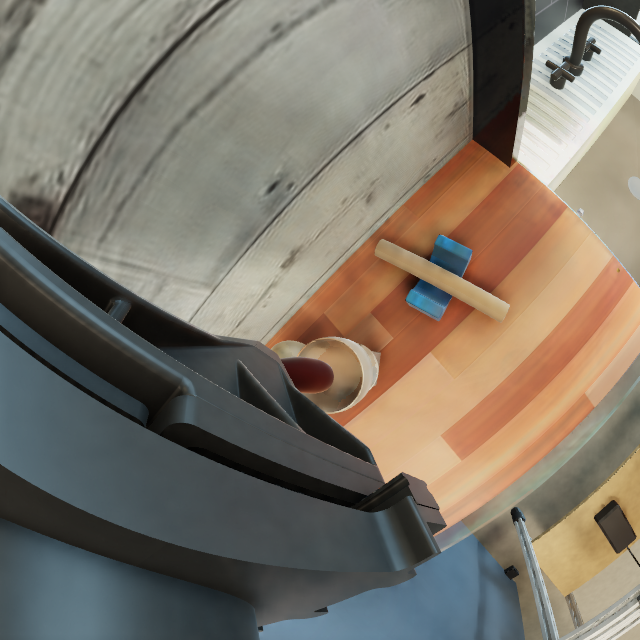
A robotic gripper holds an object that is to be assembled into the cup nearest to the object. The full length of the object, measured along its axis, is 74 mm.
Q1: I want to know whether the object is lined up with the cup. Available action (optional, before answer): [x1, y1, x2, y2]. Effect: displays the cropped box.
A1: [280, 290, 420, 430]
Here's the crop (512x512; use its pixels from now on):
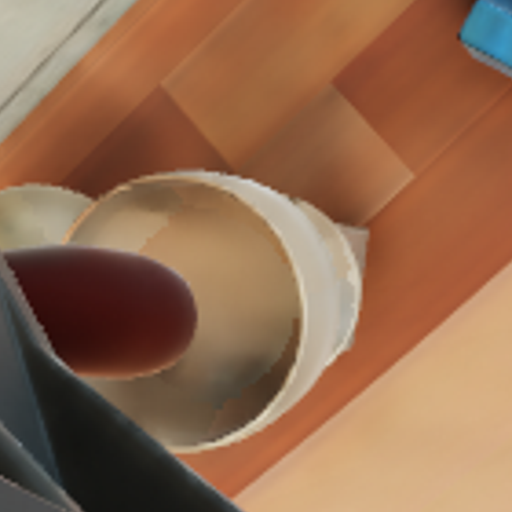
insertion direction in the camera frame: [0.38, 0.07, 0.92]
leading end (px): (150, 318)
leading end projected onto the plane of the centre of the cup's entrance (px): (181, 310)
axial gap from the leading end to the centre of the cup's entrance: 14 mm
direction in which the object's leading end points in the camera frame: [0.49, 0.20, 0.85]
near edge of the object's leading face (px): (199, 305)
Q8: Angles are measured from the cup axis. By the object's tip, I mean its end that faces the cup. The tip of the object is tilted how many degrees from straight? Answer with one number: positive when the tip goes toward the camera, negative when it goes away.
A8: +5°
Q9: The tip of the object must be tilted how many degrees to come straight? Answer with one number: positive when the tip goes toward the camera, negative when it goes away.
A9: -5°
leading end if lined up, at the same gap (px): (137, 322)
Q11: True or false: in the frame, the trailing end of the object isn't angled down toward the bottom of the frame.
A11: True
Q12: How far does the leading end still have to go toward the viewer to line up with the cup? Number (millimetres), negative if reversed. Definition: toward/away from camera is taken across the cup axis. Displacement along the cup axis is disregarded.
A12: -2
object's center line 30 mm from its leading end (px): (40, 305)
